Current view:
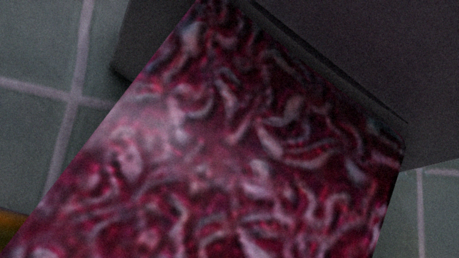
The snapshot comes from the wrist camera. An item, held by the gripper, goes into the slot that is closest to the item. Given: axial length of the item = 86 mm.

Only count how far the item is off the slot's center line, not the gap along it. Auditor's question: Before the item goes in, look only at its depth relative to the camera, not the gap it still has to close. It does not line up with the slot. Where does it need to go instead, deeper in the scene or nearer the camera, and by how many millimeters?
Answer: Nearer the camera, 1.6 mm
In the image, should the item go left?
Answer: Yes
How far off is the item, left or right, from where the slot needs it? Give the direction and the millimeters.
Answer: 2.5 mm right
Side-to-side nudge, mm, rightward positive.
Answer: -2.5 mm
